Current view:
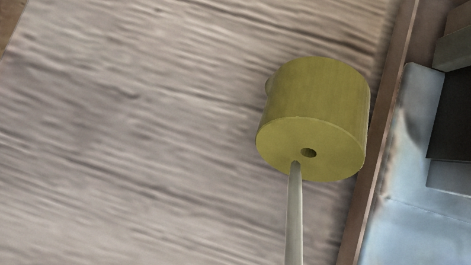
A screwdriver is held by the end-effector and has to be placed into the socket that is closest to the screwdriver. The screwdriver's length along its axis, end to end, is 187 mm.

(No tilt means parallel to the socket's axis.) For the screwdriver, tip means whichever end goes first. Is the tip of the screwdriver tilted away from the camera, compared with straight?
Yes

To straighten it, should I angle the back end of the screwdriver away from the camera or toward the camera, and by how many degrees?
Away from the camera, 25 degrees

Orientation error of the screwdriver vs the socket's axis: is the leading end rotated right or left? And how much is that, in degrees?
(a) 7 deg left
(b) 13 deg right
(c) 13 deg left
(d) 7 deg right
a

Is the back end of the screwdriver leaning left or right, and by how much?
Right, 7°

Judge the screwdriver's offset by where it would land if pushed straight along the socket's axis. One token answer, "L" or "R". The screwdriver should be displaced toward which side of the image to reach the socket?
R

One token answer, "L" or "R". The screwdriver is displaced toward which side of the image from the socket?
L

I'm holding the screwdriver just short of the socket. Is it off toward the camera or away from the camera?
It's off away from the camera.

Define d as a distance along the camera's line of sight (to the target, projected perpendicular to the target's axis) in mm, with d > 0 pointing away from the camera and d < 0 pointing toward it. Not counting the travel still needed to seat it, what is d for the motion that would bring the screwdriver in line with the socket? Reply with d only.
-2.3
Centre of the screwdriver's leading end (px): x=295, y=161
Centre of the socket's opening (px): x=308, y=152
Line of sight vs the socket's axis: 57 deg
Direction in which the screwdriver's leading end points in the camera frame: [0.06, -0.38, 0.92]
